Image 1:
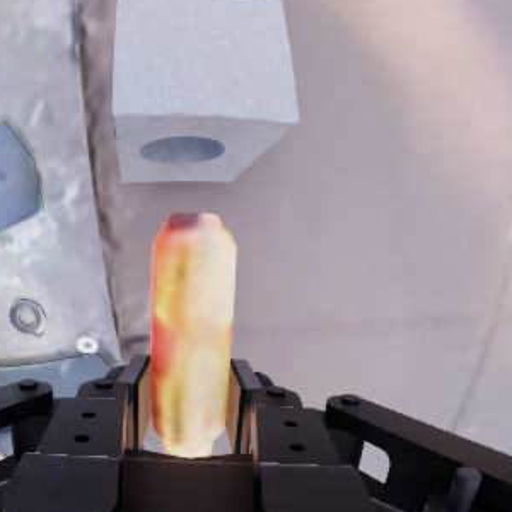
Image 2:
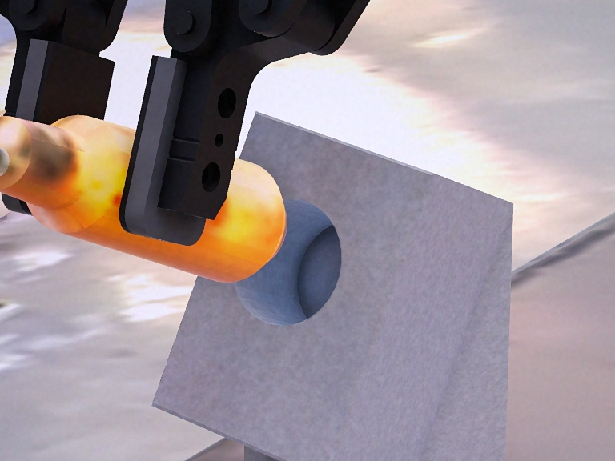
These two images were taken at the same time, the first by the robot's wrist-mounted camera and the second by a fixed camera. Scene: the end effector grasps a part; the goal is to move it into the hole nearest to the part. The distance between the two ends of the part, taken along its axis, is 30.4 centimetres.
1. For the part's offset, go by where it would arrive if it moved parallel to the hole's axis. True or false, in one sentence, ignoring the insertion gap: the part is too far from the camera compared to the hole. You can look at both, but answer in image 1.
False, it is not too far from the camera.

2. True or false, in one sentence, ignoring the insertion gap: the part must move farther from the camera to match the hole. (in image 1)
True, it must move farther from the camera.
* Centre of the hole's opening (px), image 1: x=182, y=151
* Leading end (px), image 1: x=195, y=216
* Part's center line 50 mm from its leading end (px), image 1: x=189, y=365
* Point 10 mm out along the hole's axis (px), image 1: x=183, y=178
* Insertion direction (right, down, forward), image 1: [-0.04, -0.99, -0.12]
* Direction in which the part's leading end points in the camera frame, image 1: [0.04, -0.99, -0.12]
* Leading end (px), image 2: x=255, y=227
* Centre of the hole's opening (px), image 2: x=286, y=262
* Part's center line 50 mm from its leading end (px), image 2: x=131, y=193
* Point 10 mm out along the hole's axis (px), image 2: x=266, y=257
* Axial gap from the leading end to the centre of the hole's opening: 25.0 mm
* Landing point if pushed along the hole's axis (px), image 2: x=304, y=241
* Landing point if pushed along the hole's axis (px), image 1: x=192, y=145

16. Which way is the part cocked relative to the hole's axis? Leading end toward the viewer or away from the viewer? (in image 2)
Toward
